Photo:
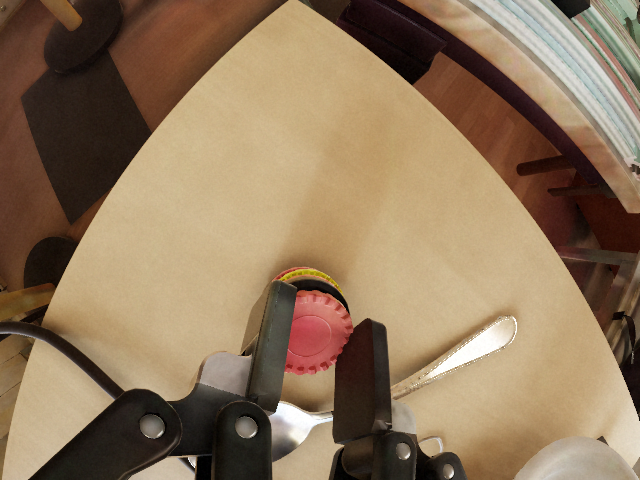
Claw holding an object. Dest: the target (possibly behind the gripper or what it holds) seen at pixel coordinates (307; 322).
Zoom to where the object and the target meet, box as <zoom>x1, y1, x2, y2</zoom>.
<zoom>230, 240, 400, 410</zoom>
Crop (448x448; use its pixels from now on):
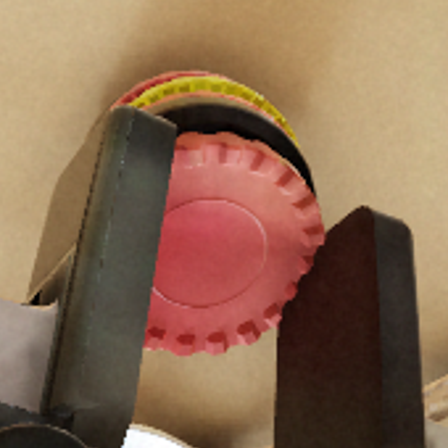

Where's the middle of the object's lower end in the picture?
(200, 240)

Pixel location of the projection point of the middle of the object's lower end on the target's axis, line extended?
(206, 223)

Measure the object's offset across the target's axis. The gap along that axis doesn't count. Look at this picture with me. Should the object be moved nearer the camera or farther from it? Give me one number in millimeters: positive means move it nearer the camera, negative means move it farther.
+2 mm

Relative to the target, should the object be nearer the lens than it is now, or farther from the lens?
Nearer

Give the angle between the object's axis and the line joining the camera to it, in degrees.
30°

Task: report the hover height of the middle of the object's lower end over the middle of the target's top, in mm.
3 mm

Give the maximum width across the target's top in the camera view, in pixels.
234 px

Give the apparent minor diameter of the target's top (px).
217 px

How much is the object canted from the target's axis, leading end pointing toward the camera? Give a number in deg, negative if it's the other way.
10

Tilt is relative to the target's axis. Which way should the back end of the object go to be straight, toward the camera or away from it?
Toward the camera, by 10°.

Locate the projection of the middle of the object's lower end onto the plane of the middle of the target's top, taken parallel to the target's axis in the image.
(198, 234)

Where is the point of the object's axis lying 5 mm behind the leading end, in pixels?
(207, 258)

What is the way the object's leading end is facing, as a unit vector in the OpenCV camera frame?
[-0.21, -0.21, 0.96]

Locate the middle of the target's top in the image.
(204, 217)
